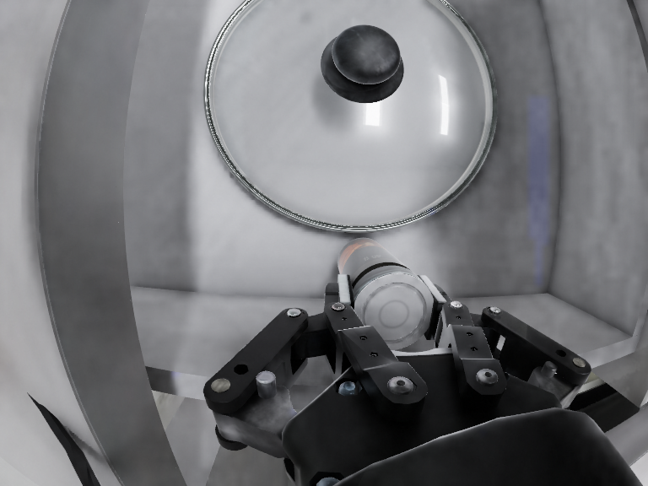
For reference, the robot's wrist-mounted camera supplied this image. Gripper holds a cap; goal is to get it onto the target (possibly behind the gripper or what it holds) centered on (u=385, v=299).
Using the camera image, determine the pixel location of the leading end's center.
(388, 303)
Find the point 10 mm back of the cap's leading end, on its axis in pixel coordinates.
(392, 312)
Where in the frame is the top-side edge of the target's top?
(387, 261)
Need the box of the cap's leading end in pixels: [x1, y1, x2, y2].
[349, 265, 426, 337]
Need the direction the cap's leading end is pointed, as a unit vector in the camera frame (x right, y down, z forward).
[-0.01, -0.22, 0.98]
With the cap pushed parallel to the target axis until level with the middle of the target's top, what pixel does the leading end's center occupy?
(385, 298)
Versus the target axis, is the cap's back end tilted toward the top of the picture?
no
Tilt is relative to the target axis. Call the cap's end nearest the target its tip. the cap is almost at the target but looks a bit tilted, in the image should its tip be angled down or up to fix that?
its tip should be angled down.
